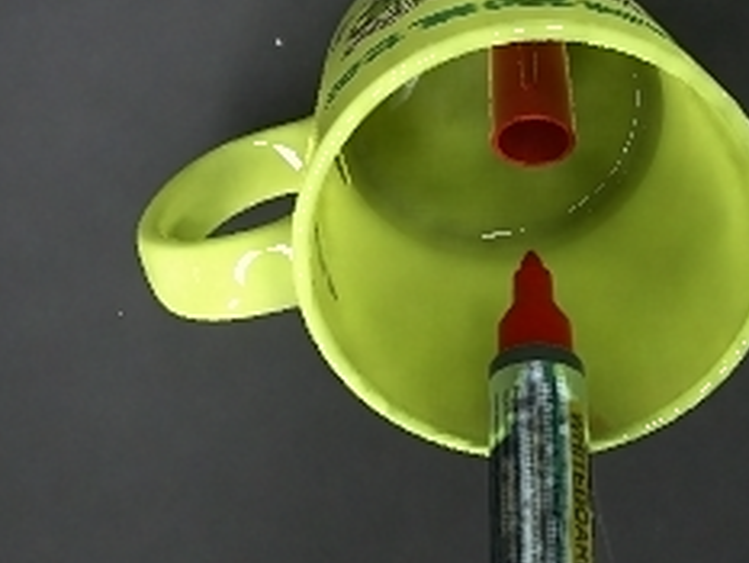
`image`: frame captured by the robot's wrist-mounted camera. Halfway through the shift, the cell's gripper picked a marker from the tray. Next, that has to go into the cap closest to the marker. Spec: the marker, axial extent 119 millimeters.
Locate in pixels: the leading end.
[531, 251]
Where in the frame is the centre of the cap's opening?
[533, 142]
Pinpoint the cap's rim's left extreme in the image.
[497, 143]
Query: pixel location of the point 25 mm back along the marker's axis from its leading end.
[536, 359]
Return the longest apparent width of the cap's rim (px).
72
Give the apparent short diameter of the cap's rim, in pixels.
43
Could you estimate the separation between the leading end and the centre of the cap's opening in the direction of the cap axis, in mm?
30.0
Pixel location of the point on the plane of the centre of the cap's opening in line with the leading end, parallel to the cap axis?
[525, 134]
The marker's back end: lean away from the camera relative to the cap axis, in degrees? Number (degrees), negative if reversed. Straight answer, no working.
-3.2
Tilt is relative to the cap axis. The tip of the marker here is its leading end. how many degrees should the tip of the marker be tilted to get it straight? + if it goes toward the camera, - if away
+3.2°
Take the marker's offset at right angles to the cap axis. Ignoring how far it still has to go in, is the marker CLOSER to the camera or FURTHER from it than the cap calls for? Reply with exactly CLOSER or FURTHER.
CLOSER
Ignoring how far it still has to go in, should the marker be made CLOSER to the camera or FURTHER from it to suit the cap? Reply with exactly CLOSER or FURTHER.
FURTHER
